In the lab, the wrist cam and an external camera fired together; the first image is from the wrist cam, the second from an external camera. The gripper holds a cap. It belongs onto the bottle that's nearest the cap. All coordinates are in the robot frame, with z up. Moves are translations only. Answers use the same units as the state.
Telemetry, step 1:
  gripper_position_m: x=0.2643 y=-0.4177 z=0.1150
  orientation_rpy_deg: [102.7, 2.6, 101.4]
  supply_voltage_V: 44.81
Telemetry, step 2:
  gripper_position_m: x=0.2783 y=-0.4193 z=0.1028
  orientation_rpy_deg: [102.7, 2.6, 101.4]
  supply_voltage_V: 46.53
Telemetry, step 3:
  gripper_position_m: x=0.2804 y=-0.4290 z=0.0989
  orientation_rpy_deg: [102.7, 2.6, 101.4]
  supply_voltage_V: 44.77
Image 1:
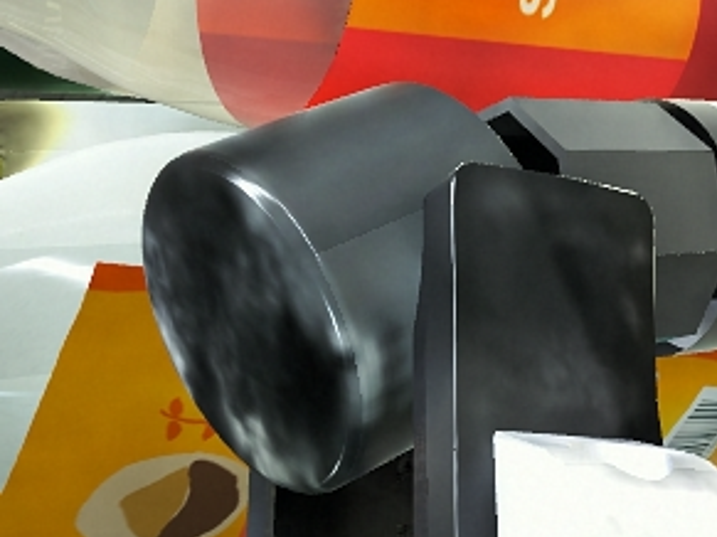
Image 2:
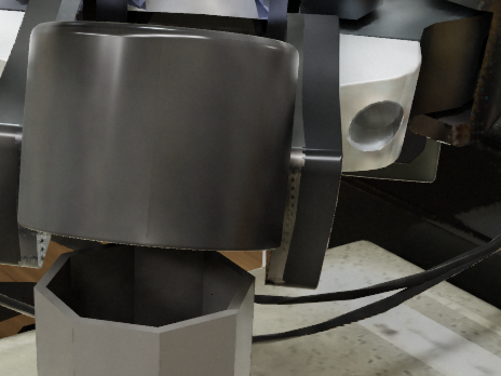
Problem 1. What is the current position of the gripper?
x=0.2804 y=-0.4290 z=0.0989
